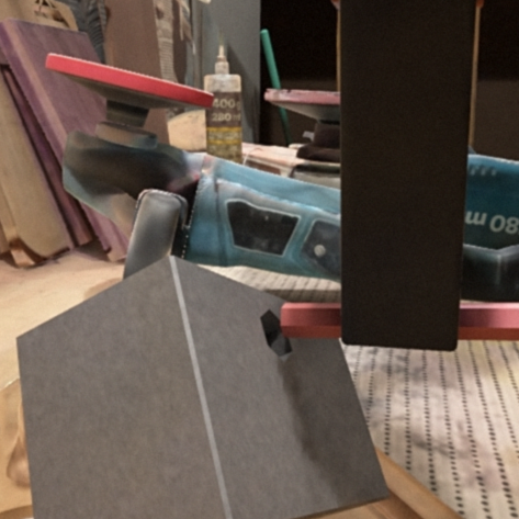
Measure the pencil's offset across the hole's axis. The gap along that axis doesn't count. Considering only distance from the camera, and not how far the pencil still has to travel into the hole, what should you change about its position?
Move it closer to the camera

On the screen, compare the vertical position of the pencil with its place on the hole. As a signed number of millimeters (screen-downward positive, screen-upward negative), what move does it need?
+2.3 mm

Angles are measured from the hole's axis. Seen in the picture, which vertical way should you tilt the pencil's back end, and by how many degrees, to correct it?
Up, 23.4°

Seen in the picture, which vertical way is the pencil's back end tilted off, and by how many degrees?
Down, 23.4°

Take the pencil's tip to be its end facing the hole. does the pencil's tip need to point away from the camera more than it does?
yes
